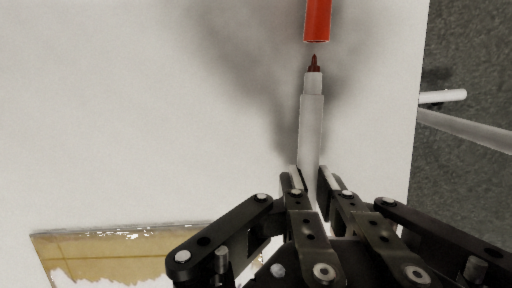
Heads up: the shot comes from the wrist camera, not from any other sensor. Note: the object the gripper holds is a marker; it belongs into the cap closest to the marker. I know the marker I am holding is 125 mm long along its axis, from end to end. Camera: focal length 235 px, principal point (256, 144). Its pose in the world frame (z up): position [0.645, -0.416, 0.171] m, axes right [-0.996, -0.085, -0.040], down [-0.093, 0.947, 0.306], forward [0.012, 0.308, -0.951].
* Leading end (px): (314, 53)
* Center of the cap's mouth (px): (316, 41)
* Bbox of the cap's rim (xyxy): [306, 40, 325, 42]
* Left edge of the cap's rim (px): (306, 41)
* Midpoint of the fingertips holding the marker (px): (306, 177)
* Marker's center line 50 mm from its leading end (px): (310, 131)
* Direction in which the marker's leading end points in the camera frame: [0.02, -0.99, -0.17]
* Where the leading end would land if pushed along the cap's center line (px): (315, 41)
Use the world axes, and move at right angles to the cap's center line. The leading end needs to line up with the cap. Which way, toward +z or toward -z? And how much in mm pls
Hard to tell from this view: somewhere between 9.0 mm -z and 3.0 mm +z. I'd look again from closer, or from another side.
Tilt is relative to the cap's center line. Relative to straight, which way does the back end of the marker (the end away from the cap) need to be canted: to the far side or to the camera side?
Far side
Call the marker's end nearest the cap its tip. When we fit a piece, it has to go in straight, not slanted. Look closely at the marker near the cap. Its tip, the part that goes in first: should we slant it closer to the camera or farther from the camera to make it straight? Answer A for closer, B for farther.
A
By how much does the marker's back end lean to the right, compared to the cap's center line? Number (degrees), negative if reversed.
1.3
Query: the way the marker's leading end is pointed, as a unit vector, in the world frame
[0.07, -0.99, -0.14]
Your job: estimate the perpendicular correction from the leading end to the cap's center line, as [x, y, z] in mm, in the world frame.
[-0.3, 0.0, 0.0]
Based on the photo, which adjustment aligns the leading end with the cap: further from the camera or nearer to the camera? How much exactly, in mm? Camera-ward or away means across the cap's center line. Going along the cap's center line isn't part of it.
Hard to tell from this view: probably between 17.0 mm nearer and 8.0 mm further. A closer look or another angle would help.
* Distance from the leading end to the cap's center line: 0.3 mm
